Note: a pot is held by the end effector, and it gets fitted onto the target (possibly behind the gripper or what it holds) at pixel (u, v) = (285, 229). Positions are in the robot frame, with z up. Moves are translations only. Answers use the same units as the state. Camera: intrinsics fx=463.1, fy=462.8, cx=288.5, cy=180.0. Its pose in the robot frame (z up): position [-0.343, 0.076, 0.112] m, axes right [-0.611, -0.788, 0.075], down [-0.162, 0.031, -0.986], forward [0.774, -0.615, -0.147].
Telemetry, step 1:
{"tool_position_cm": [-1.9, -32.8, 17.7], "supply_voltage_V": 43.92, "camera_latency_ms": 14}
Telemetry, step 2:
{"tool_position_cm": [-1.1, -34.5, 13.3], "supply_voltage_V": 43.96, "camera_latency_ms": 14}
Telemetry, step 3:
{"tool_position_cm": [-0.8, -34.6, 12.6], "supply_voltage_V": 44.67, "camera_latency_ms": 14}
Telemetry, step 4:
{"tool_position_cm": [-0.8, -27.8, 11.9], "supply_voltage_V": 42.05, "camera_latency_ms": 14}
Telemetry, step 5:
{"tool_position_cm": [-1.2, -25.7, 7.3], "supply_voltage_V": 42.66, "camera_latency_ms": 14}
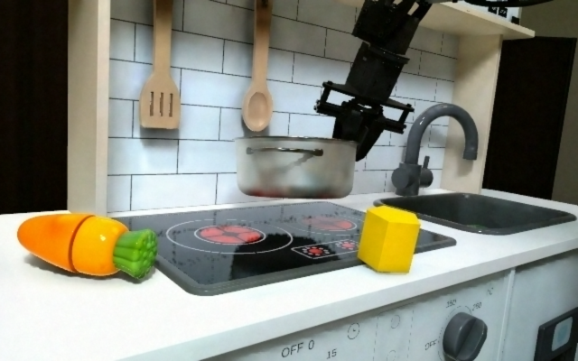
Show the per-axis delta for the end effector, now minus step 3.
[-0.4, 8.9, -5.3]
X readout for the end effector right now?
-1.2 cm
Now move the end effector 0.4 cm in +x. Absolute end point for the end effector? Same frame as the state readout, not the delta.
[-0.8, -25.7, 7.3]
